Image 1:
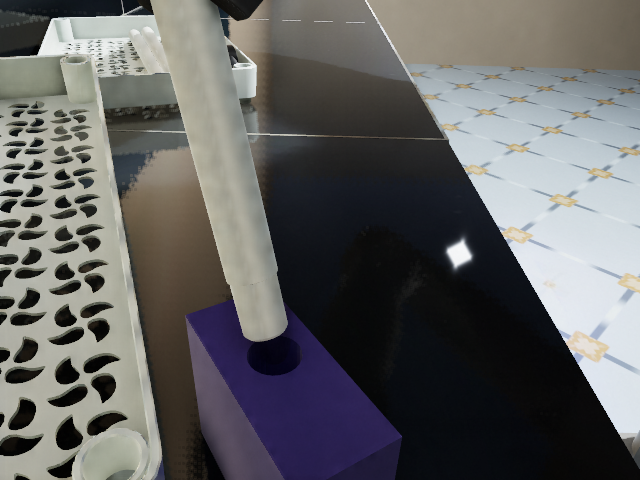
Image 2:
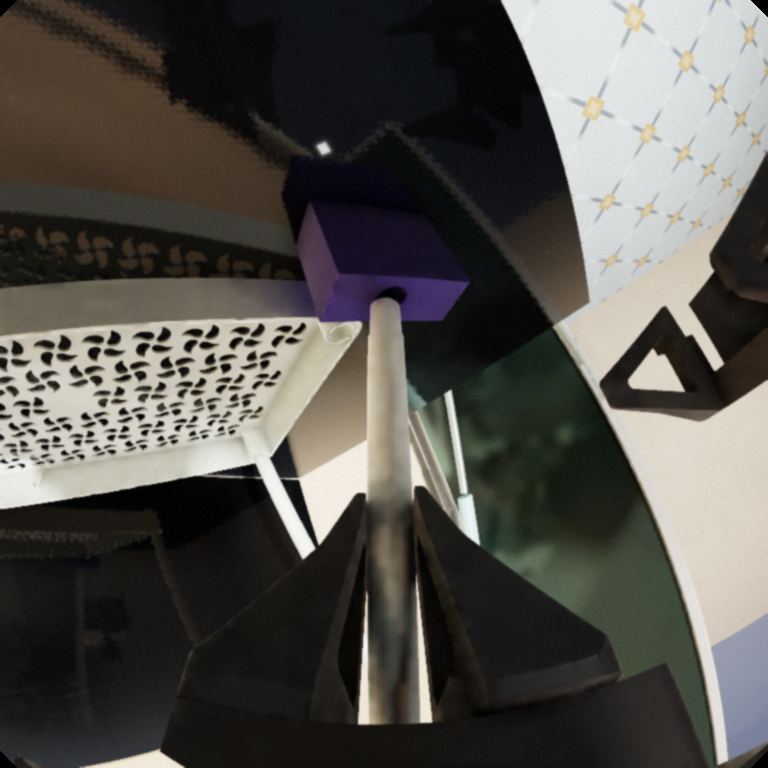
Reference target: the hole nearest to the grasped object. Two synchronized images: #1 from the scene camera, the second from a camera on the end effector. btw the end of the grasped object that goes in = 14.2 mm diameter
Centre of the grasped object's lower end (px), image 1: [266, 331]
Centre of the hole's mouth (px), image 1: [274, 354]
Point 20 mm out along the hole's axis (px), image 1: [273, 298]
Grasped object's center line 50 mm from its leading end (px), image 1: [222, 155]
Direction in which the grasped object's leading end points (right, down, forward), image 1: [0.19, 0.94, 0.30]
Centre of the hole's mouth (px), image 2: [390, 298]
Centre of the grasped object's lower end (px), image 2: [384, 306]
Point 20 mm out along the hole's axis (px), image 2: [407, 333]
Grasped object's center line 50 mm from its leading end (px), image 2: [387, 411]
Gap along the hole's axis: 5 mm
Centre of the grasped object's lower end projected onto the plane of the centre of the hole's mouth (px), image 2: [381, 298]
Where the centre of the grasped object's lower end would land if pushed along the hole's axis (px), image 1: [266, 344]
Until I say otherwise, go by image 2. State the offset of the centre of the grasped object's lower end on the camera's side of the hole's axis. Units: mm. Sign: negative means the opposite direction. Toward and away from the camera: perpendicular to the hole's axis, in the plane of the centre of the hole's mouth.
3
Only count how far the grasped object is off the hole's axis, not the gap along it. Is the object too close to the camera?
Yes.
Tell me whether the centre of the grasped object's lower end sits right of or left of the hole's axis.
Left
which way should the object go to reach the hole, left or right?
right
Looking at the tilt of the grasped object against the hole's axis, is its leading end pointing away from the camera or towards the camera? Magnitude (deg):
Away, 9°
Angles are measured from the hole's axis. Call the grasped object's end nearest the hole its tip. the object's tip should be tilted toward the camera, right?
yes
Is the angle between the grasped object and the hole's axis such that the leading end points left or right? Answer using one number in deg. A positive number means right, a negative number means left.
16
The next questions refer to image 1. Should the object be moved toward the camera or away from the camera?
toward the camera
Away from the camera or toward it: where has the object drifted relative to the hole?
Away from it
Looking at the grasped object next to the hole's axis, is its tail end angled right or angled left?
Left
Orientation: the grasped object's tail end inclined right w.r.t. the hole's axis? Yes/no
No
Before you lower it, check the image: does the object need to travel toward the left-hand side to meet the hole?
No
